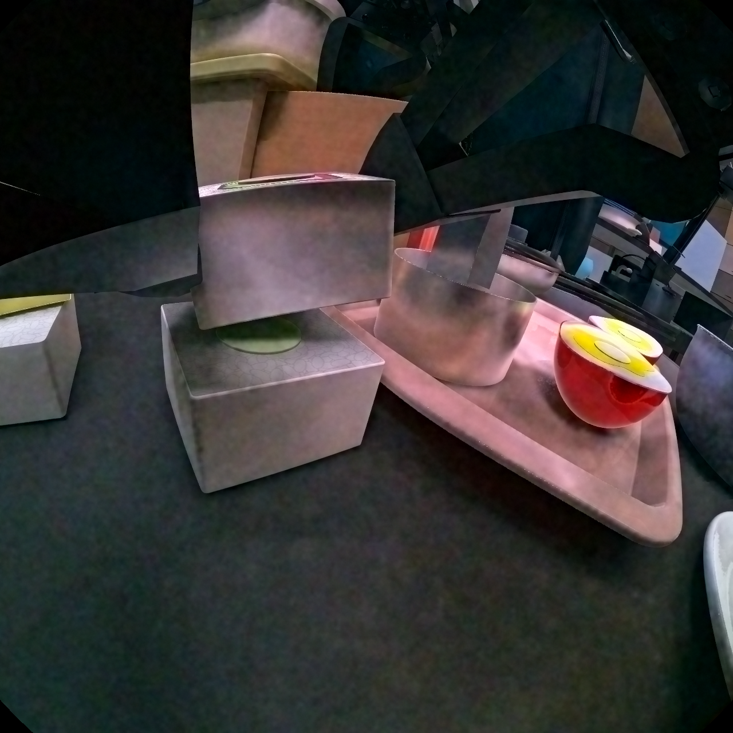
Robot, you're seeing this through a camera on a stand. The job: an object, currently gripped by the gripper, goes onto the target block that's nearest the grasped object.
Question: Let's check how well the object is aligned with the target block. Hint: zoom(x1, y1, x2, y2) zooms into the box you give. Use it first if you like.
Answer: zoom(70, 110, 520, 560)
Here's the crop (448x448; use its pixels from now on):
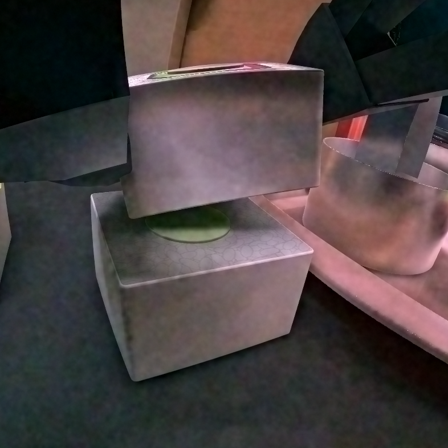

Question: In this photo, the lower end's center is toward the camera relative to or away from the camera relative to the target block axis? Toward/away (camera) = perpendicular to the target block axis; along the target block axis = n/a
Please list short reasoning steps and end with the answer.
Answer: Lower end at (213, 170), target block at (191, 216)
Gap along the axis ≈ 6.5 mm
Pushed straight on, it lands at (210, 196)
Its miss has a component of 21.5 px away from the camera
Scale that way ≈ 1.8 px/mm
Offset = 21.5 / 1.8 = 11.9 mm
Answer: Away

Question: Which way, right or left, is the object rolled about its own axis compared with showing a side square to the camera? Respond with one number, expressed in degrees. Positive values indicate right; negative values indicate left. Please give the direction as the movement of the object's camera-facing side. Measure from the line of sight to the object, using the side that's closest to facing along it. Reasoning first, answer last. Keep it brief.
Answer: Across its lower end, its midline runs from (135, 184) to (289, 160)
Square to the camera, that would run from (136, 181) to (291, 162)
So it's rolled about 6° right
Answer: 6

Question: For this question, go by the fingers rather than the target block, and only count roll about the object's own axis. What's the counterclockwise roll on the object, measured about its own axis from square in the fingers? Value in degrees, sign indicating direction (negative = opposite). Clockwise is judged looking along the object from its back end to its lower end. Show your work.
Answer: Across its lower end, its midline runs from (135, 184) to (289, 160)
Square in the fingers, that would run from (137, 192) to (279, 154)
So it's rolled about 16° clockwise
Answer: -16

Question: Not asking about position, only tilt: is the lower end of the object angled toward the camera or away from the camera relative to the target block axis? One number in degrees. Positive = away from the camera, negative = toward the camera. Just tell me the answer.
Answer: 3

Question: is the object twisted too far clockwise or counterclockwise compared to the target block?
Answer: clockwise

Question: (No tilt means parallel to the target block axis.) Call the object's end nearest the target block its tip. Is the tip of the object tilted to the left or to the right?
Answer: The tip is tilted to the right.

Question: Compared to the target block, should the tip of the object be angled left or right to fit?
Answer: Left.

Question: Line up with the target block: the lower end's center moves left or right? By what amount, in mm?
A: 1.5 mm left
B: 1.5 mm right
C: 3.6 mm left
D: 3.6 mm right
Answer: C

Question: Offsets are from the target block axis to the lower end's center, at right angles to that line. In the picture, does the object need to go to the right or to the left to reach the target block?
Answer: It needs to go to the left.

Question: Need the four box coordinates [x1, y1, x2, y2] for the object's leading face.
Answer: [129, 140, 321, 223]

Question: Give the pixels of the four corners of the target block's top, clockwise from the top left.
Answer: (89, 190), (231, 181), (318, 248), (119, 285)

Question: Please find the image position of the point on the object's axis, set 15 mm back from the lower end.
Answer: (208, 106)

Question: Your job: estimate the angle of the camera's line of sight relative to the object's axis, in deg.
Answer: 70

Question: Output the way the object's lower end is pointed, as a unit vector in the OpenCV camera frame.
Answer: [-0.01, 0.82, 0.58]

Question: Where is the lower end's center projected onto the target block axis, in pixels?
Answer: (194, 186)
